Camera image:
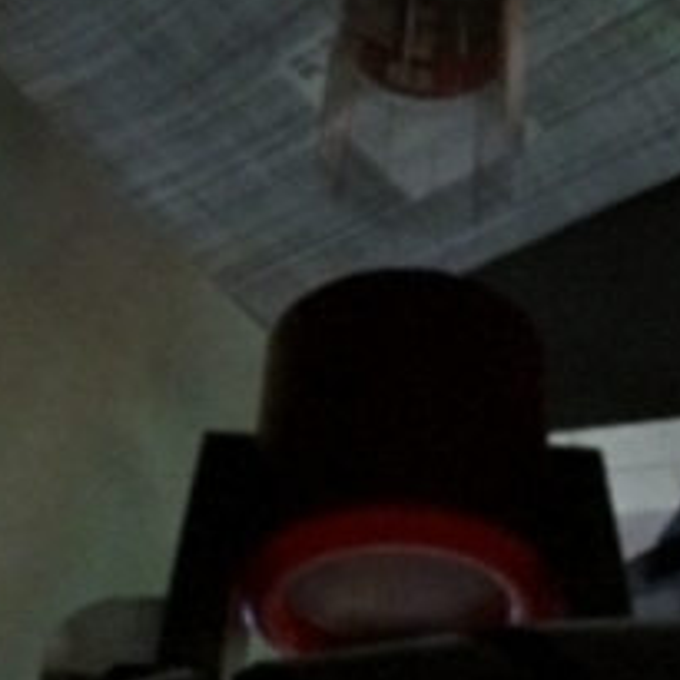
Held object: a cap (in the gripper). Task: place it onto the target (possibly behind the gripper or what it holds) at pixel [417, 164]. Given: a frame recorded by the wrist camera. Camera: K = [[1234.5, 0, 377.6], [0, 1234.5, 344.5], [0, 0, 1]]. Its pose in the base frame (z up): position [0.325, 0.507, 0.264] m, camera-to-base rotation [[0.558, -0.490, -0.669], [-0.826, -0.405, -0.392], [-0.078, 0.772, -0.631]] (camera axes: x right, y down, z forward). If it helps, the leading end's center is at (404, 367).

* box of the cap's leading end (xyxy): [264, 265, 544, 452]
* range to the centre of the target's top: 19.4 cm
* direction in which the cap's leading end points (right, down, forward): [0.02, -0.74, 0.67]
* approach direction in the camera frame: [0.08, -0.77, 0.63]
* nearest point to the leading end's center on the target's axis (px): (400, 356)
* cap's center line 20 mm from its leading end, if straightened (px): (394, 490)
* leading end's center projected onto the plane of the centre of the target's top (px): (420, 175)
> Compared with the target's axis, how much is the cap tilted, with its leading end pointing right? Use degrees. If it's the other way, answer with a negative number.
-3
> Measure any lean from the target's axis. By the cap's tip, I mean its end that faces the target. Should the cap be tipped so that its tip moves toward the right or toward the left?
Its tip should move toward the right.
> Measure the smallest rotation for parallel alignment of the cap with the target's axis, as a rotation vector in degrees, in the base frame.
[-1, -4, 0]
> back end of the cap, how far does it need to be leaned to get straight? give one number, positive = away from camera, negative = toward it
+3°
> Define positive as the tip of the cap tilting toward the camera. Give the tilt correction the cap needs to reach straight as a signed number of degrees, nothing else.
3
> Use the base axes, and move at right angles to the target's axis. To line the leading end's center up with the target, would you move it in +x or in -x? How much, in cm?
0.2 cm +x
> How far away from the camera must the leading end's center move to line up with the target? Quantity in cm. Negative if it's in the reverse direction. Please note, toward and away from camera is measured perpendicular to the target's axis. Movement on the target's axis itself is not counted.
-0.2
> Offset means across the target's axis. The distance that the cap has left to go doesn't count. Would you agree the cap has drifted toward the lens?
No
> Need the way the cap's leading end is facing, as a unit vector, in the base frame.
[-0.07, 0.02, -1.00]
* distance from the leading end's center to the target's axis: 0.2 cm
